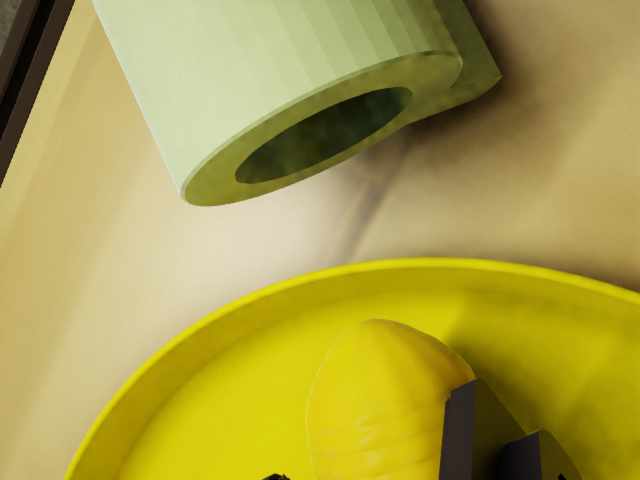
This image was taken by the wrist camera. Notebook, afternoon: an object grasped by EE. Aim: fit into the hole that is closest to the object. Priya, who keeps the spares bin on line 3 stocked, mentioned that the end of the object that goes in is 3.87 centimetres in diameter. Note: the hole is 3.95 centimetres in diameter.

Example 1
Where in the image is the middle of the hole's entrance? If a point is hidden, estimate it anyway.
x=324, y=138

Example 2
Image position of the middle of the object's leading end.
x=362, y=321

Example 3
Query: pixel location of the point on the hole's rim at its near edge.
x=315, y=113

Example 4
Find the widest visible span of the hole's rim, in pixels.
197 px

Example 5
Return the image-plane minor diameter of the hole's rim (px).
46 px

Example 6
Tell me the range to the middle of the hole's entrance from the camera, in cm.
15.0 cm

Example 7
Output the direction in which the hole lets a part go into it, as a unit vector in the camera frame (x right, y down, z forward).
[-0.43, -0.90, 0.11]

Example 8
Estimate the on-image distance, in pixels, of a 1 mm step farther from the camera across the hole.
1.2

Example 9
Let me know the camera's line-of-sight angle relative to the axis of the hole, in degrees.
76.6°

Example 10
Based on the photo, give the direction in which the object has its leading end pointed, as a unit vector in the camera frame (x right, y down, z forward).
[-0.32, -0.95, 0.08]

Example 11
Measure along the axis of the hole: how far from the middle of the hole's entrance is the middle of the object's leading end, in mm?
36.4 mm

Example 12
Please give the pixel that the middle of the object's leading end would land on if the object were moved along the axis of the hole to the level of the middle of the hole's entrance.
x=287, y=164

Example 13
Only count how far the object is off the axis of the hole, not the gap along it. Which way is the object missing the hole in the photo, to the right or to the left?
It's missing it to the left.

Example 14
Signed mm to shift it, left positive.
-9.1 mm

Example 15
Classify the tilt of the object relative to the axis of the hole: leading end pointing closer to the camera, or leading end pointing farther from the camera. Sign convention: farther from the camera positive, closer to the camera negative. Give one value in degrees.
-1.6

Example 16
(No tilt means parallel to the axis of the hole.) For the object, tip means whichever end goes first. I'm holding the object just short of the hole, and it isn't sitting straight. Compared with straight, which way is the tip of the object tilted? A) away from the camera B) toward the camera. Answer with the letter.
B

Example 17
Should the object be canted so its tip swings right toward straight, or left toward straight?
Left

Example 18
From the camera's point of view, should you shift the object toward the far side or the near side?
The near side

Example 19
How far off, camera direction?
7.0 mm too far from the camera.
